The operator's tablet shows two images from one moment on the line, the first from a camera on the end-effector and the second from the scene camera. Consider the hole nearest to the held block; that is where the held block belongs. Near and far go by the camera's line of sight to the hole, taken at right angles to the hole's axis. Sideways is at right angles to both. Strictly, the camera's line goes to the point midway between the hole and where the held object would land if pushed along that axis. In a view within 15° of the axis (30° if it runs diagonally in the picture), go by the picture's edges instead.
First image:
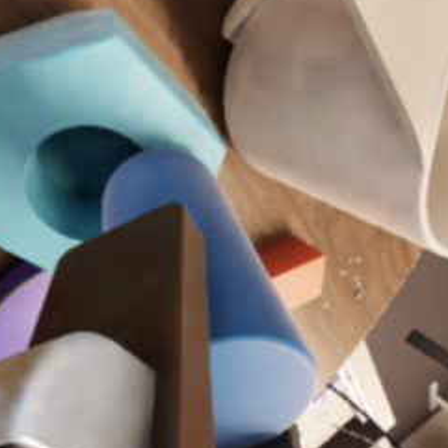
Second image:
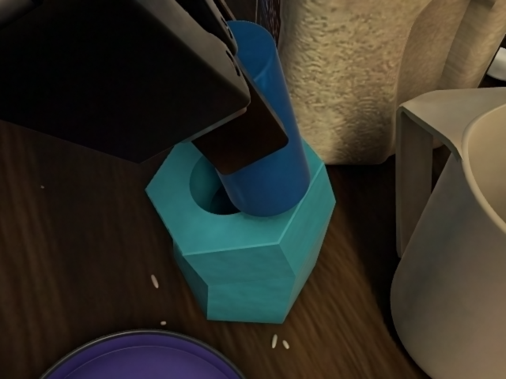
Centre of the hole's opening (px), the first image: (94, 190)
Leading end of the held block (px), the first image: (162, 205)
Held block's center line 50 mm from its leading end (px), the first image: (203, 358)
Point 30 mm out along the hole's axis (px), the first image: (93, 270)
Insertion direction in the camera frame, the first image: [-0.17, -0.69, 0.70]
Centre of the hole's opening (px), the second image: (230, 176)
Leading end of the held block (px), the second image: (269, 182)
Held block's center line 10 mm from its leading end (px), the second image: (262, 165)
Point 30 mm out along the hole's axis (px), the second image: (203, 127)
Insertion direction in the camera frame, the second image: [0.26, 0.51, 0.82]
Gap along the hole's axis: 3.6 mm
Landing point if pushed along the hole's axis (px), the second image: (271, 187)
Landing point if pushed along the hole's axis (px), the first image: (160, 198)

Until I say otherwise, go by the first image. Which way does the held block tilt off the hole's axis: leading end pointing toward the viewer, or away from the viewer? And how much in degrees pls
Away, 4°

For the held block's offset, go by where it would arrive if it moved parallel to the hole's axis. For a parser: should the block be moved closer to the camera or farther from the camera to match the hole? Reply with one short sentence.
It should be moved closer to the camera.

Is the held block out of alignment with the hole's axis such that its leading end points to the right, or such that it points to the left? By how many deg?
Left, 1°

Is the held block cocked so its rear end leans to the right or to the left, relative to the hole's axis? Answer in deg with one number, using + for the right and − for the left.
1
